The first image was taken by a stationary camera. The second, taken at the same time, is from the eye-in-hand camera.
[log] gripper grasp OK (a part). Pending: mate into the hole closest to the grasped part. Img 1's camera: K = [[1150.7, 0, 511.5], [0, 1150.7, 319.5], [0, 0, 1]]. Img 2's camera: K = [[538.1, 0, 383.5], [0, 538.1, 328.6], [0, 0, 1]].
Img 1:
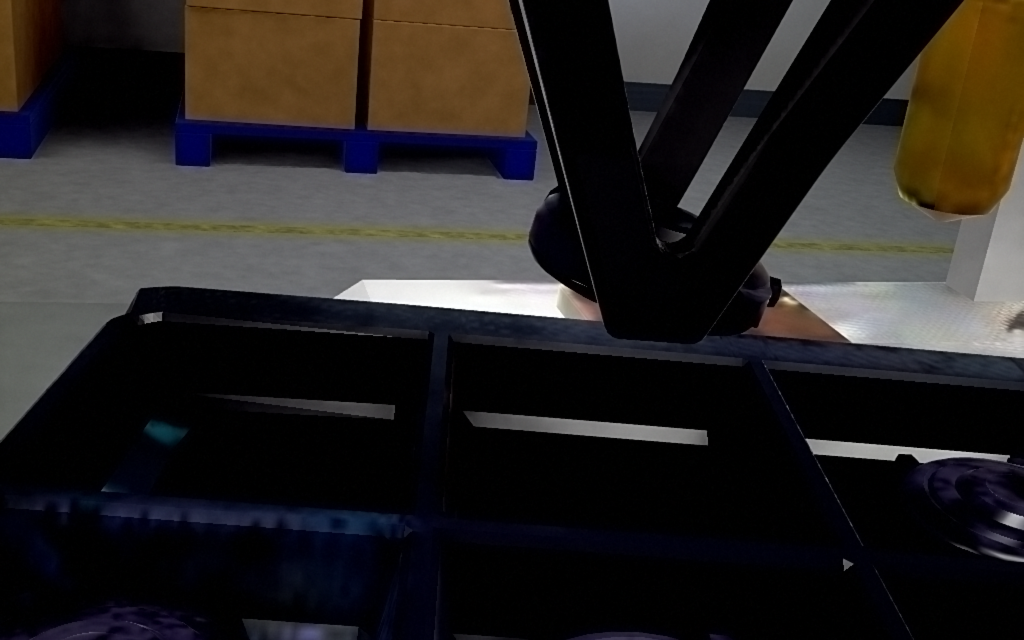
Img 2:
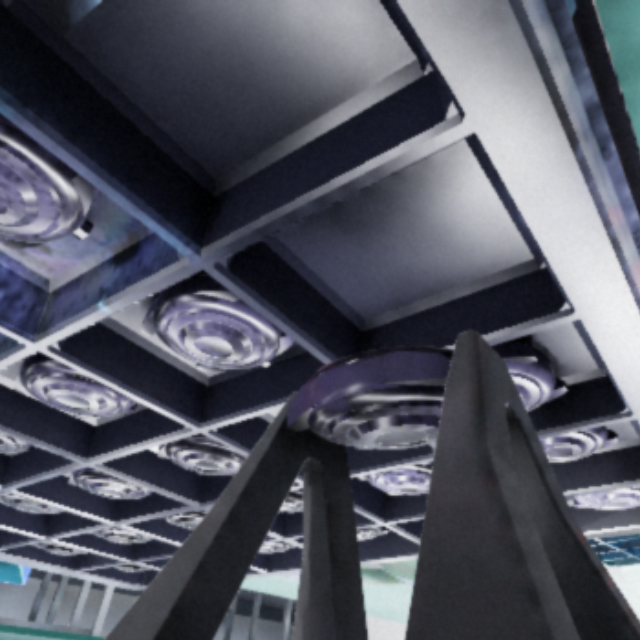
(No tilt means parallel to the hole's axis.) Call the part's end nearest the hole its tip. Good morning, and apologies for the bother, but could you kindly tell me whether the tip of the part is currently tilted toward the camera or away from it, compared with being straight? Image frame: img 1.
Toward
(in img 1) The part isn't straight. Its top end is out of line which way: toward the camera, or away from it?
away
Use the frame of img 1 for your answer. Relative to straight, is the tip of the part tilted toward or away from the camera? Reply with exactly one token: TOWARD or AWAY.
TOWARD
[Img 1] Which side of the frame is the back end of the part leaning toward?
Right
